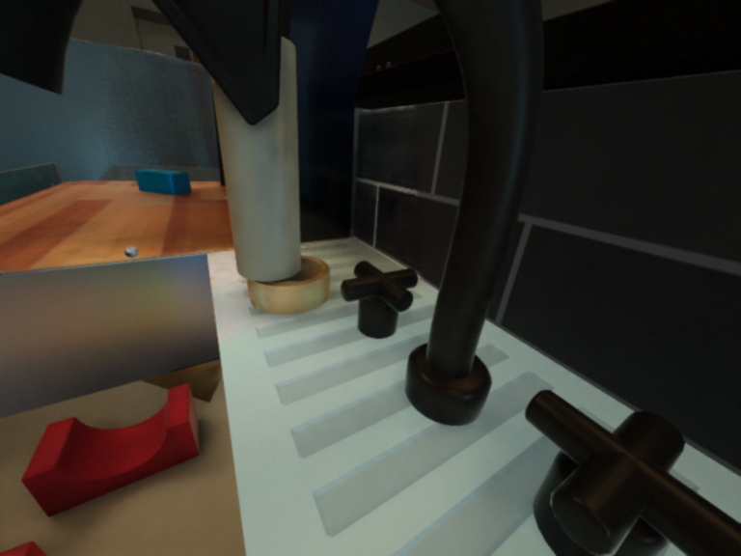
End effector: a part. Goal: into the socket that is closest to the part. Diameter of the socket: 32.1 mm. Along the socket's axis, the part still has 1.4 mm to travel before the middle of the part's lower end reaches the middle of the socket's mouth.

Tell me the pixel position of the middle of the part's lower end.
(270,268)

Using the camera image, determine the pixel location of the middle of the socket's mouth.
(289,268)

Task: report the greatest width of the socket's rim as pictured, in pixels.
66

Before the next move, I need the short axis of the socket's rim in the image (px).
25

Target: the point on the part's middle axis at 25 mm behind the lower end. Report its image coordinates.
(266,218)

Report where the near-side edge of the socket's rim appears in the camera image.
(291,282)

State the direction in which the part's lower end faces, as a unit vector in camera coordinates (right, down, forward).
[-0.09, 0.89, 0.44]

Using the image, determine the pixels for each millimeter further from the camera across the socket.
0.8

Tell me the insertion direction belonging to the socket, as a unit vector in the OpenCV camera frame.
[-0.07, 0.90, 0.42]

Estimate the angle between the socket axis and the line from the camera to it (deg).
67

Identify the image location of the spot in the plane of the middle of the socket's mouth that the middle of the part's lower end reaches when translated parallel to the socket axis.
(270,271)
